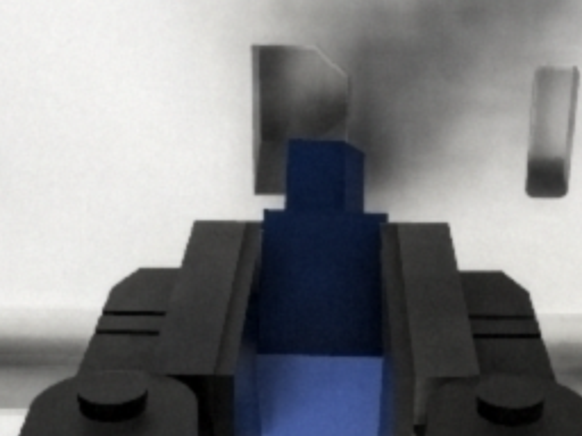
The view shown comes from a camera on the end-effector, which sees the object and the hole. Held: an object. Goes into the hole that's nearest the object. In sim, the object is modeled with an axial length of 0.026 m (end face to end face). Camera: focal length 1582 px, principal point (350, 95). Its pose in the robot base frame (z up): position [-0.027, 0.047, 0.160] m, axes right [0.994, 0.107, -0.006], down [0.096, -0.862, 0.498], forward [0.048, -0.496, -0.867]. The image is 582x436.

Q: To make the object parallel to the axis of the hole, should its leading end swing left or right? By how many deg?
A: Right, 1°

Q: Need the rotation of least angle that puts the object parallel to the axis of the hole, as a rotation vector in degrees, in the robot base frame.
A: [-21, -2, 0]

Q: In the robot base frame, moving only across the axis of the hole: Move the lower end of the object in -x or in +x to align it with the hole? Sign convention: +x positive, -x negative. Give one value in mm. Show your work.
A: Move right ≈ -2.9 mm, along [1.00, 0.05, 0.00]
Move away from the camera ≈ -5.2 mm, along [0.05, -1.00, 0.00]
x: -2.9 × 1.0 + -5.2 × 0.05 = -3.2 mm
Answer: -3.2

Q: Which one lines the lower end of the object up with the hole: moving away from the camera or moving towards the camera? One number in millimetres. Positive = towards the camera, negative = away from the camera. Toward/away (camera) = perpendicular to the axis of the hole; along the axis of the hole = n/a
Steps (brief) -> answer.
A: Leading end at (323, 186), hole at (300, 122)
Gap along the axis ≈ 4.4 mm
Pushed straight in, it lands at (324, 164)
Its miss has a component of 41.0 px away from the camera
Scale that way ≈ 7.88 px/mm
Offset = 41.0 / 7.88 = 5.2 mm
Answer: 5.2

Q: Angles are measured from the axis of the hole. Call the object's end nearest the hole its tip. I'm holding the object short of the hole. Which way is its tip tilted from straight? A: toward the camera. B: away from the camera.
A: A

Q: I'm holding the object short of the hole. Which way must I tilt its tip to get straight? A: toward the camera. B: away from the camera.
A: B

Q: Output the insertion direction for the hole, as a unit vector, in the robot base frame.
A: [0.00, 0.00, -1.00]
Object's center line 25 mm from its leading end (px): (319, 397)
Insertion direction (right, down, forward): [0.01, -0.50, 0.87]
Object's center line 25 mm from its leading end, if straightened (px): (318, 334)
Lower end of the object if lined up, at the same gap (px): (298, 144)
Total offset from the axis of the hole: 5.9 mm
